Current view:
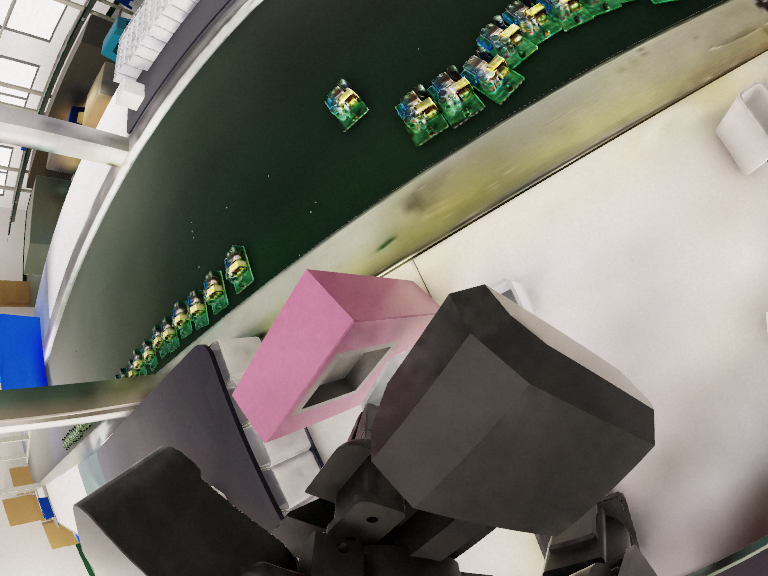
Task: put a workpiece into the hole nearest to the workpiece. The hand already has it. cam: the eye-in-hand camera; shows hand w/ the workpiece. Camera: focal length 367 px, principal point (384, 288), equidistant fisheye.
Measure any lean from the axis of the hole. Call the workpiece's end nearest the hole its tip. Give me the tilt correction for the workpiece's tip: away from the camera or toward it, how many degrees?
Toward the camera, 2°
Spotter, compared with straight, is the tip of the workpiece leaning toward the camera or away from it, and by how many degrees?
Away from the camera, 2°
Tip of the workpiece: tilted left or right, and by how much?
Left by 4°
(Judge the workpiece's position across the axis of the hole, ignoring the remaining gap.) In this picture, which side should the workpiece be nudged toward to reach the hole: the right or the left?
It should be nudged toward the left.
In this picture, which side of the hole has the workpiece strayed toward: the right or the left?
It has strayed toward the right.
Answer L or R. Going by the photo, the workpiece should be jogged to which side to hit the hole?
L
